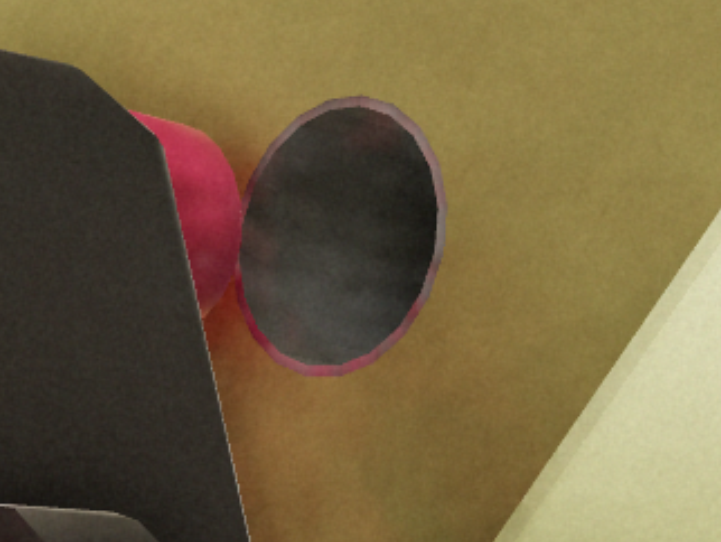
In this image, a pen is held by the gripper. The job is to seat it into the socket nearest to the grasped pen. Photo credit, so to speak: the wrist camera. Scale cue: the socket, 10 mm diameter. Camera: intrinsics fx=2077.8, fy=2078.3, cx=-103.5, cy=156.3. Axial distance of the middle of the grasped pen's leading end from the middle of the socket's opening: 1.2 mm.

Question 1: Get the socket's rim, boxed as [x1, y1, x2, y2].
[240, 107, 437, 365]
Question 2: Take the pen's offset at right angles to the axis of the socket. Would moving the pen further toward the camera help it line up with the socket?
Yes
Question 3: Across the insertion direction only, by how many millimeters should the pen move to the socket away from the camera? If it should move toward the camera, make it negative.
-6.3 mm
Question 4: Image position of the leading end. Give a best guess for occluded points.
[196, 227]
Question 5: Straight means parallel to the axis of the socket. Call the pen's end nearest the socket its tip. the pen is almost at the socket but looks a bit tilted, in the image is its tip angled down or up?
its tip is angled up.
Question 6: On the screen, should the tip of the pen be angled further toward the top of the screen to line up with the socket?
No
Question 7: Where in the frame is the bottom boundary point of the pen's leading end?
[183, 327]
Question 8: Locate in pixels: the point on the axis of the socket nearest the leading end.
[312, 229]
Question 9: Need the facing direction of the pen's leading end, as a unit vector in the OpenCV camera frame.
[0.84, 0.05, 0.54]
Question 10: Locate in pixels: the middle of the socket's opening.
[333, 235]
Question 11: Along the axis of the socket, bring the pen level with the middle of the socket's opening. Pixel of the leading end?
[218, 232]
